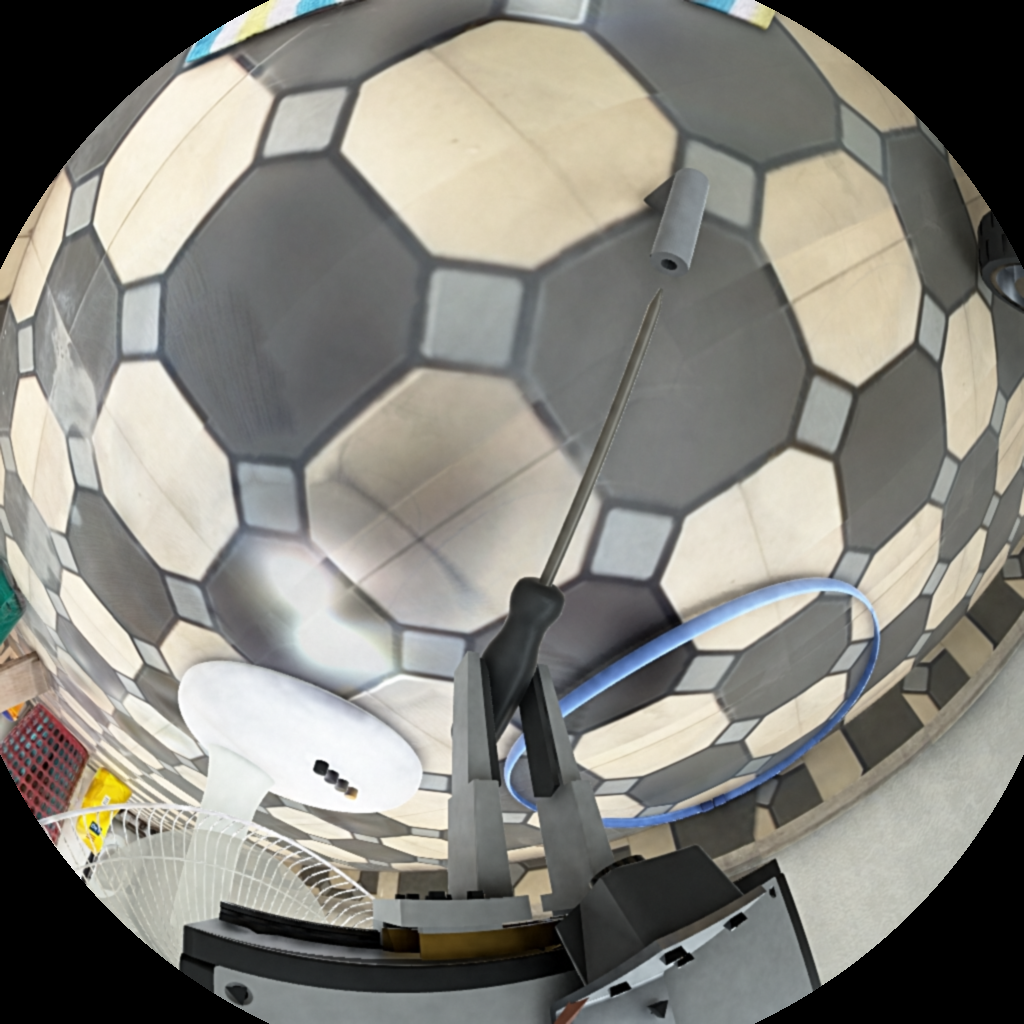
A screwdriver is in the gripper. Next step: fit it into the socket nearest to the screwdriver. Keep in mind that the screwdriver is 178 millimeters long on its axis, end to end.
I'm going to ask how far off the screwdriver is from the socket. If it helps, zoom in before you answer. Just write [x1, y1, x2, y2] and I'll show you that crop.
[620, 220, 760, 360]
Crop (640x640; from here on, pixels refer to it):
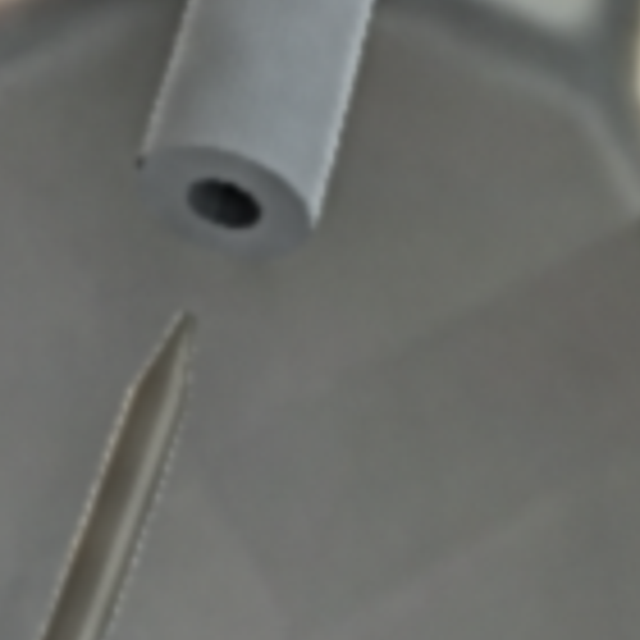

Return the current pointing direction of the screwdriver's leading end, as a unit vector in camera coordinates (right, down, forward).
[0.37, -0.92, -0.12]

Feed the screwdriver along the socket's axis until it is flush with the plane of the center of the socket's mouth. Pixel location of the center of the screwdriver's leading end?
(211, 240)

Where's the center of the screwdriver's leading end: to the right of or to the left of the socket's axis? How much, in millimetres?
Left, 0.1 mm

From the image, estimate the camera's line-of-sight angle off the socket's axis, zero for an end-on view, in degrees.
53.3 degrees

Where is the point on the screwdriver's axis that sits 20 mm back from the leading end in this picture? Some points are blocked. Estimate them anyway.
(110, 537)

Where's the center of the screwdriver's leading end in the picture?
(187, 317)

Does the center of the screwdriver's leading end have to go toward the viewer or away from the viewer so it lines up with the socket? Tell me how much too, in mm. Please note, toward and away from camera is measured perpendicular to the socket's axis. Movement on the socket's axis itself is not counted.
Toward, 5.2 mm

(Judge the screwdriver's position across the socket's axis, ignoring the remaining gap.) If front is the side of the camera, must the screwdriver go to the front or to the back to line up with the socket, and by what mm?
To the front, 5.2 mm.

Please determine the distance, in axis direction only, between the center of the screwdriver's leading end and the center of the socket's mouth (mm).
7.8 mm

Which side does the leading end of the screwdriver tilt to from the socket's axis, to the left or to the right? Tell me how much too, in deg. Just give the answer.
Right, 1.5 degrees

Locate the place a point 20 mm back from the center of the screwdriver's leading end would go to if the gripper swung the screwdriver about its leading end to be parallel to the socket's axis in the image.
(118, 537)

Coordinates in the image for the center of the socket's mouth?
(223, 204)
